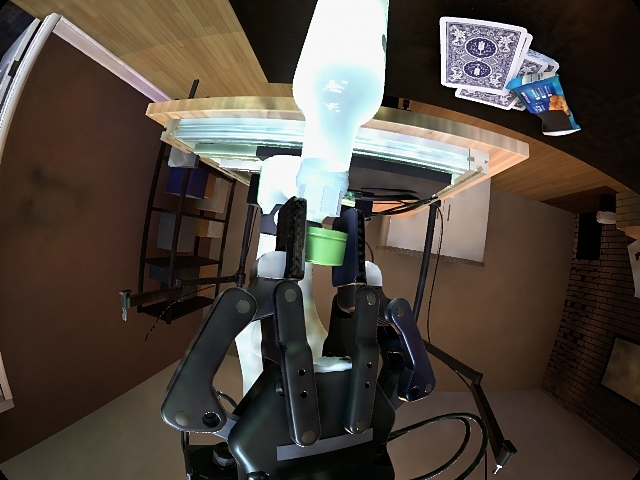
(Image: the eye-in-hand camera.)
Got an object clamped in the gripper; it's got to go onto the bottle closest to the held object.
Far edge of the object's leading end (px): (319, 230)

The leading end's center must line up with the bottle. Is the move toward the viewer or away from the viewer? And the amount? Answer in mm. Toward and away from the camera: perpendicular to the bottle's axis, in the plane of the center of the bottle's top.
Can't tell exactly from this view: probably between 8 mm toward and 15 mm away. I'd look again from closer, or from another side.
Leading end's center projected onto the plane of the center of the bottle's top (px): (322, 214)
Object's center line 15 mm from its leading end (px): (315, 259)
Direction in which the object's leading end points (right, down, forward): [0.16, -0.99, 0.00]
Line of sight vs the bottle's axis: 85 degrees
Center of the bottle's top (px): (316, 212)

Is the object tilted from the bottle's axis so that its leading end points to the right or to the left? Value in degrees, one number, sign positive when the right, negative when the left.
0
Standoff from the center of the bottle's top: 7 mm
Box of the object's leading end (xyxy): [292, 224, 347, 233]
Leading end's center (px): (320, 229)
